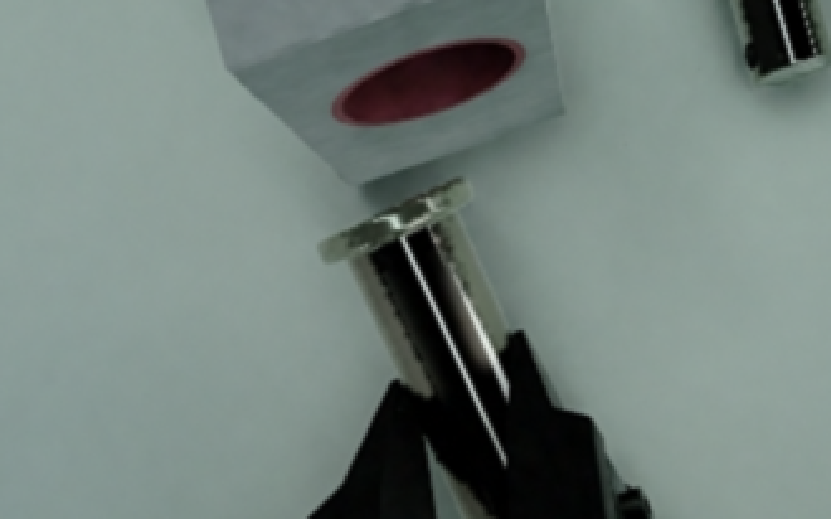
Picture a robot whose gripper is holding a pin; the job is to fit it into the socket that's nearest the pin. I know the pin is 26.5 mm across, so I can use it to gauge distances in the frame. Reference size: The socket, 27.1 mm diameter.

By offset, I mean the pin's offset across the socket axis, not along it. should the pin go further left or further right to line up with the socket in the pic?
further right

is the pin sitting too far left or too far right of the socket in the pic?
too far left

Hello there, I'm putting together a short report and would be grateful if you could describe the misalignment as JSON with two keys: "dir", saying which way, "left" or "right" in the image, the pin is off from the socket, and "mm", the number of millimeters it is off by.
{"dir": "left", "mm": 11.3}

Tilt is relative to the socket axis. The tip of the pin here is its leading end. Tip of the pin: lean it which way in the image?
Right

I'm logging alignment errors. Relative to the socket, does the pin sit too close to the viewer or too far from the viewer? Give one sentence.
It sits too far from the viewer.

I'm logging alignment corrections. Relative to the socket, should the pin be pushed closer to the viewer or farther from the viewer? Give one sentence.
It should be pushed closer to the viewer.

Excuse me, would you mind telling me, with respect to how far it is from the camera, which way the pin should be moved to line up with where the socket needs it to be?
Nearer the camera

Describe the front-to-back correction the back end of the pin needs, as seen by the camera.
Leaning toward the camera

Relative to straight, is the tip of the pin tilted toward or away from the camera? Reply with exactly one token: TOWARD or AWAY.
TOWARD
